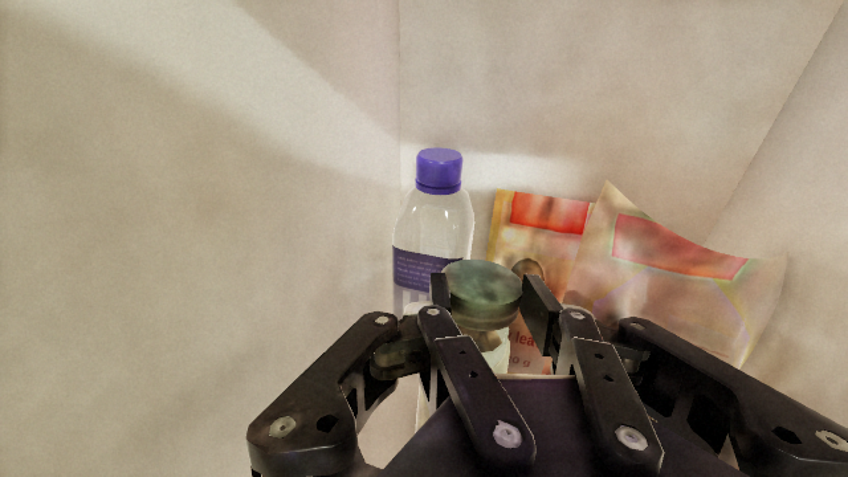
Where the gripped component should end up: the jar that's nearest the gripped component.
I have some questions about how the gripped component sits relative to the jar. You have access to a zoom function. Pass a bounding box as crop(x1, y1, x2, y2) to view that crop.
crop(400, 200, 550, 350)
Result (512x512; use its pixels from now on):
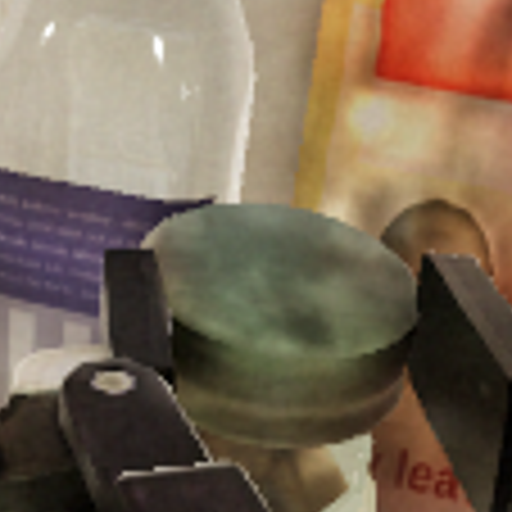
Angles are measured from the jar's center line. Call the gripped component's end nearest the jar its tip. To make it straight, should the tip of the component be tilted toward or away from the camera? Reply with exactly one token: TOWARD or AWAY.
AWAY
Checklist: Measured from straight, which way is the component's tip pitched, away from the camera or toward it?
The tip is pitched 8° toward the camera.
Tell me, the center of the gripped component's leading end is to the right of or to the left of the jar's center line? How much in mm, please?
0.1 mm right
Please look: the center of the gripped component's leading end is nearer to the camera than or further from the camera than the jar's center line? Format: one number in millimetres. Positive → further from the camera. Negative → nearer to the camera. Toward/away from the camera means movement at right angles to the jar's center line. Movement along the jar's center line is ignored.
+5.4
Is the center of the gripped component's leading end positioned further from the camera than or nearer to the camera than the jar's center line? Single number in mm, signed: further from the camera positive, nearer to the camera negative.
+5.4
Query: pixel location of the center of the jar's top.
[249, 431]
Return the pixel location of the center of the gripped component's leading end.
[262, 353]
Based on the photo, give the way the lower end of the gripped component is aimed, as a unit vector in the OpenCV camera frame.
[-0.07, 0.90, 0.42]
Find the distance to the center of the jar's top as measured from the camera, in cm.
19.0 cm
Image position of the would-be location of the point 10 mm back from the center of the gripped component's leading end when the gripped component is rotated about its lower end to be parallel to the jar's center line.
[269, 306]
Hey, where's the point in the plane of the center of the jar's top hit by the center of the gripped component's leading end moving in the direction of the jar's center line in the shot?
[253, 407]
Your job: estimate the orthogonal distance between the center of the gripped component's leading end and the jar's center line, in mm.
5.4
